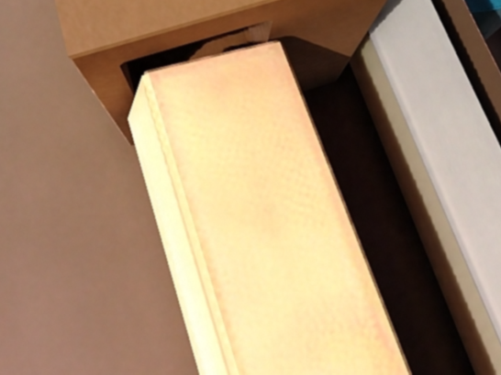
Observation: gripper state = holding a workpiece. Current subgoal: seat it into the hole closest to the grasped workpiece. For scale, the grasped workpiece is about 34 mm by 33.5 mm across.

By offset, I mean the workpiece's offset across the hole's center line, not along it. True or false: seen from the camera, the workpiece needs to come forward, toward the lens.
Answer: True
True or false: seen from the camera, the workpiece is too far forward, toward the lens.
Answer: False
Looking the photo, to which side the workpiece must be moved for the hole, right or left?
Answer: Right
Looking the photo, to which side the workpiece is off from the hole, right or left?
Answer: Left
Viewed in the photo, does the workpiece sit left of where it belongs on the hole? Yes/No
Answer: Yes
